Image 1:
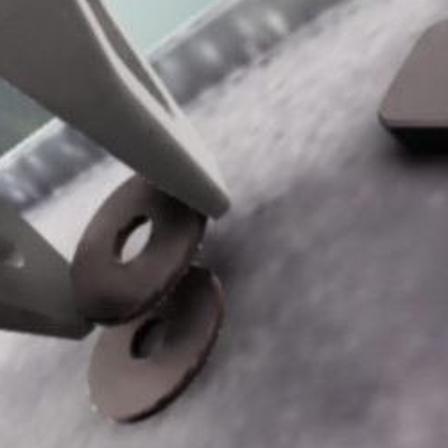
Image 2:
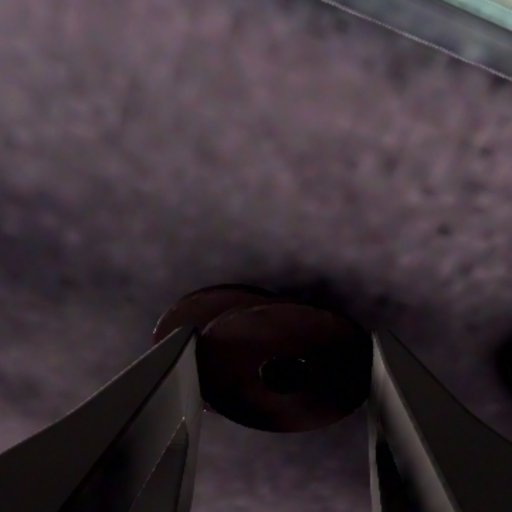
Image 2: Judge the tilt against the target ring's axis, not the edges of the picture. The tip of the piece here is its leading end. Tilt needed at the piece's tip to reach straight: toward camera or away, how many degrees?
Away, 5°
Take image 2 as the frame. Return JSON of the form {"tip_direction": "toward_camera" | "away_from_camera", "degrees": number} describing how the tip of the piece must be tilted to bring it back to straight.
{"tip_direction": "away_from_camera", "degrees": 5}
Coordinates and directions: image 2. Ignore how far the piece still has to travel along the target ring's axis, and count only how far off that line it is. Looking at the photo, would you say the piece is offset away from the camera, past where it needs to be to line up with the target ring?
No
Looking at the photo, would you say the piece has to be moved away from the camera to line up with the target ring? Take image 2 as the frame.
Yes
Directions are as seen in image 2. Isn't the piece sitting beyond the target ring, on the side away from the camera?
No
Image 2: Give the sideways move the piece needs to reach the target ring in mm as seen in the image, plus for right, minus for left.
-8.5 mm
